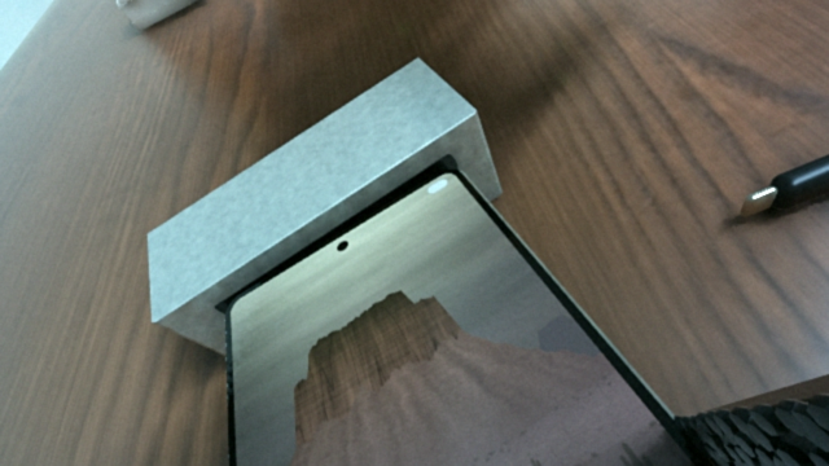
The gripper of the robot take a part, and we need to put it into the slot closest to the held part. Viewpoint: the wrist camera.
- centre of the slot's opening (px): (340, 237)
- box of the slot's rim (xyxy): [222, 158, 450, 314]
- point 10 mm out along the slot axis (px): (350, 260)
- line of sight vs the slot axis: 46°
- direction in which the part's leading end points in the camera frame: [-0.33, -0.59, 0.74]
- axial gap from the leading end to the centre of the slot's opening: 6.7 mm
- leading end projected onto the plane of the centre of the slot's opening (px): (338, 226)

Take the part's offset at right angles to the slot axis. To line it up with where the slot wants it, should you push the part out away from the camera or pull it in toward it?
Push out

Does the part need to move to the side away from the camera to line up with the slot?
Yes

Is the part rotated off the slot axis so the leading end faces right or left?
right

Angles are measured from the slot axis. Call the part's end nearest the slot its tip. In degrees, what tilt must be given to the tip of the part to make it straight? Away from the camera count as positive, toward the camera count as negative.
-7°

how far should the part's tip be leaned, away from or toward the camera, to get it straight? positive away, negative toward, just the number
-7°

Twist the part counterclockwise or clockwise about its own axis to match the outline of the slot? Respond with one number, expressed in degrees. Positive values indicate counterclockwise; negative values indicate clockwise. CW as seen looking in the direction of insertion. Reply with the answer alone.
0
